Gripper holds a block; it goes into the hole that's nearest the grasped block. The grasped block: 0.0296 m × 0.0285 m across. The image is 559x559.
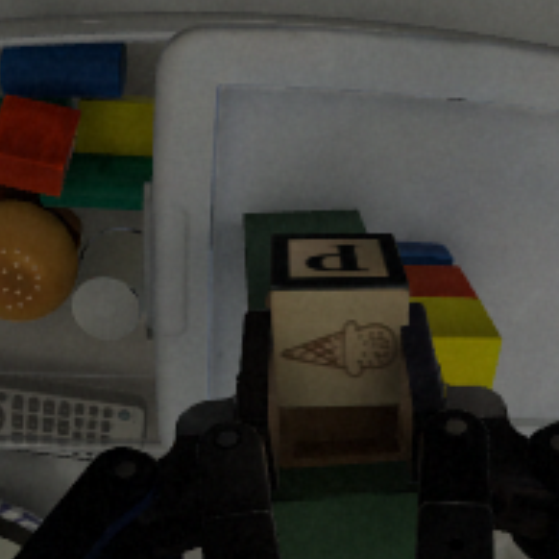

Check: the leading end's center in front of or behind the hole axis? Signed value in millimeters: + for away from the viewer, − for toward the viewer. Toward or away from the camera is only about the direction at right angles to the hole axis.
0
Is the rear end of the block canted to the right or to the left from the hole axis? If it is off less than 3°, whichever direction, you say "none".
none
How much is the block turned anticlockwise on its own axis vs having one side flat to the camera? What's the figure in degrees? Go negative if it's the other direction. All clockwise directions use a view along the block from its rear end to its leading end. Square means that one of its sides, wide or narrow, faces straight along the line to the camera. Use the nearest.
4
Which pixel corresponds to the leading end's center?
x=335, y=374
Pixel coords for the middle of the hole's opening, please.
x=350, y=417
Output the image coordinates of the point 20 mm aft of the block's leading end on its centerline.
x=336, y=300
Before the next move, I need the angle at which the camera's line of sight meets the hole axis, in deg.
54
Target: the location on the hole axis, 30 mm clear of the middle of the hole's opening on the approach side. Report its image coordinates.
x=353, y=311
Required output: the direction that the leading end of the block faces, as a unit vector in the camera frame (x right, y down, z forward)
[-0.02, 0.81, 0.58]
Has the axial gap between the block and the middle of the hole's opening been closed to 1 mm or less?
No
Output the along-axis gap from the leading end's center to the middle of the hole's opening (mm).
13
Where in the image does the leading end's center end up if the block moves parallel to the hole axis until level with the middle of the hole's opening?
x=334, y=417
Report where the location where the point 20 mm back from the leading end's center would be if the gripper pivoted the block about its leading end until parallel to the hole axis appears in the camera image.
x=336, y=300
